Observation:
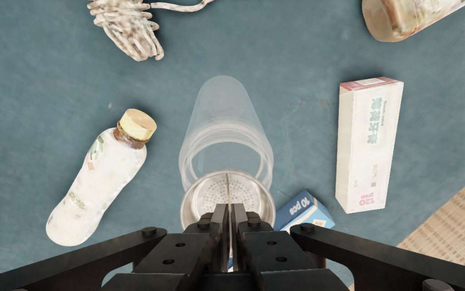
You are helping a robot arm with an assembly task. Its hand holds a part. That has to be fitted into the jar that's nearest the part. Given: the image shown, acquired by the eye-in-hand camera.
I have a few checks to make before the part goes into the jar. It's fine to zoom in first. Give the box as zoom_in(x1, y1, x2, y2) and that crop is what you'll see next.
zoom_in(160, 120, 300, 260)
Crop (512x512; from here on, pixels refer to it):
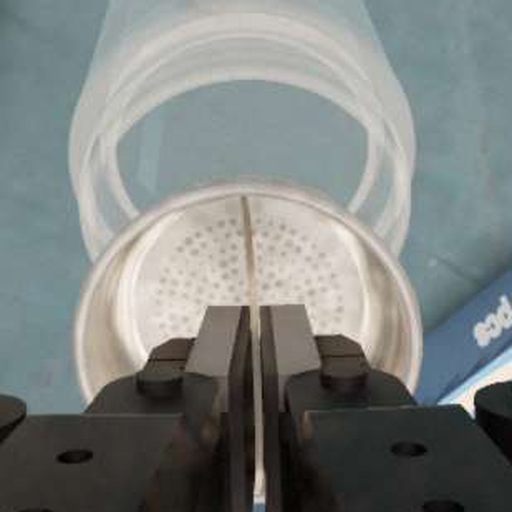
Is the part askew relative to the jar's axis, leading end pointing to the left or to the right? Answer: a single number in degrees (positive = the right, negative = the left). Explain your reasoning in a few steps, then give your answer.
Leading end at [249, 304]
10 mm back along its center line: [247, 334]
If it were straight, that would be at [251, 346]
The difference has a component of 2.7 px to the left
At about 6.55 px/mm, that's 2.7 / 6.55 = 0.4 mm
Its tail end leans asin(0.4 / 10) = 2° that way, so its leading end points to the right
Final answer: +2
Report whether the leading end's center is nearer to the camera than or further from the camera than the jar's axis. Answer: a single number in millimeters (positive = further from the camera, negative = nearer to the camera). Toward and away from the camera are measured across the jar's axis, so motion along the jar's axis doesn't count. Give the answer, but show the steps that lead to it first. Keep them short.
Leading end at [249, 304], jar at [246, 219]
Gap along the axis ≈ 15.3 mm
Pushed straight in, it lands at [246, 250]
Its miss has a component of 30.3 px further from the camera
Scale that way ≈ 4.75 px/mm
Offset = 30.3 / 4.75 = 6.4 mm
Final answer: +6.4
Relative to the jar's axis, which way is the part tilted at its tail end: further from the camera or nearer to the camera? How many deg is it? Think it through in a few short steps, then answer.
If it were straight, the part would be seen about 38° from end-on
It's seen about 26° from end-on
Its tail end leans 38 - 26 = 12° nearer to the camera, so its leading end points further from the camera
Final answer: 12° nearer
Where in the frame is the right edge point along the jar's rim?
[398, 210]
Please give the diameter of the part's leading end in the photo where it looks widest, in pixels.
263
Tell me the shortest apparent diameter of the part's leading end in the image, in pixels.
243
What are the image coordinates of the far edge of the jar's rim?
[253, 340]
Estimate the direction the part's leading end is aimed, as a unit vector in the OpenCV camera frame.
[0.00, -0.22, 0.98]
